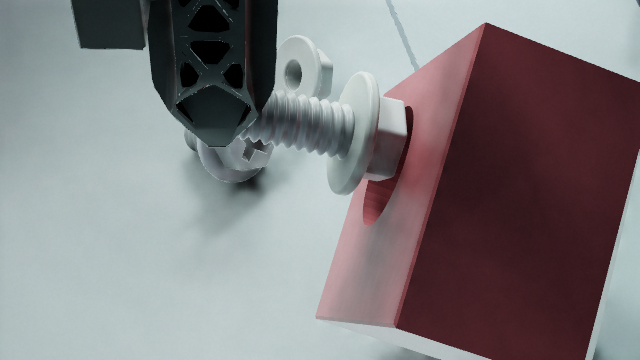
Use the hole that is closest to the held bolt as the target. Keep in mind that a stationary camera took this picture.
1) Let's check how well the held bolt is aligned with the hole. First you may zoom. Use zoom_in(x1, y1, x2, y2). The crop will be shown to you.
zoom_in(210, 50, 480, 320)
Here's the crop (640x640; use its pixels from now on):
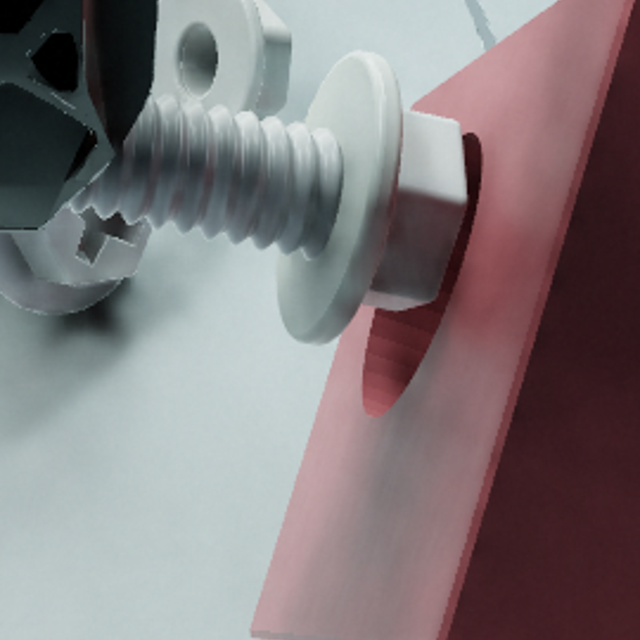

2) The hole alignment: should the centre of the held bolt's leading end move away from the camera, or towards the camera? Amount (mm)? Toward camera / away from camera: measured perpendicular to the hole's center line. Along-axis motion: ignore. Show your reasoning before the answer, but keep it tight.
Leading end at (433,219), hole at (419,274)
Gap along the axis ≈ 2.1 mm
Pushed straight in, it lands at (450,225)
Its miss has a component of 12.0 px towards the camera
Scale that way ≈ 1.95 px/mm
Offset = 12.0 / 1.95 = 6.2 mm
Final answer: 6.2 mm away

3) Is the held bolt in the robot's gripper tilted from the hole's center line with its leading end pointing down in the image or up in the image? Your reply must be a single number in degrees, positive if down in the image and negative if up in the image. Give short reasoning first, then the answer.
Leading end at (433,219)
30 mm back along its center line: (187,167)
If it were straight, that would be at (191,131)
The difference has a component of 35.1 px down in the image
At about 8.85 px/mm, that's 35.1 / 8.85 = 4.0 mm
Its rear end leans asin(4.0 / 30) = 8° that way, so its leading end points up in the image
Final answer: -8

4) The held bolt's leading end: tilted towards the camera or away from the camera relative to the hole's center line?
away

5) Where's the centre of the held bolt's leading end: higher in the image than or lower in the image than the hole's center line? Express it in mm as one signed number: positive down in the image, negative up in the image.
-6.7
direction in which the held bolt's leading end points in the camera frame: [0.94, 0.18, 0.27]
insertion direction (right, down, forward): [0.93, 0.33, 0.17]
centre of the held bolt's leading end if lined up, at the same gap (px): (403,268)
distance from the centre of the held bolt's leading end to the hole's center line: 9.1 mm
